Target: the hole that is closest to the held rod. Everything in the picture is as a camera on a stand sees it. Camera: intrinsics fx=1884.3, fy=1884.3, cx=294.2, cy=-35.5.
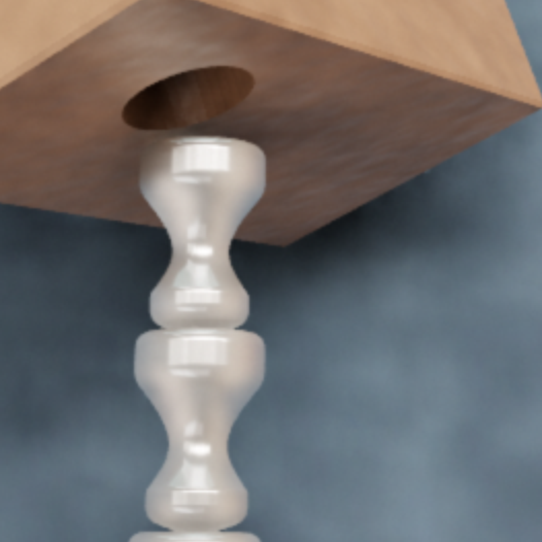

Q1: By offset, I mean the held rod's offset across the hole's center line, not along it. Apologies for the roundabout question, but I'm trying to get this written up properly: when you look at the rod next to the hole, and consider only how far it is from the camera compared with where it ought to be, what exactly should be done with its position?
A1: Move it closer to the camera

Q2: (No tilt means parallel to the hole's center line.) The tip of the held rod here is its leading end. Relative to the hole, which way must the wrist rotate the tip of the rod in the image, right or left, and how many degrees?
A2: Left, 17 degrees

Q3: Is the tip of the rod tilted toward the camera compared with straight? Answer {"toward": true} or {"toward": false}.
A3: {"toward": true}
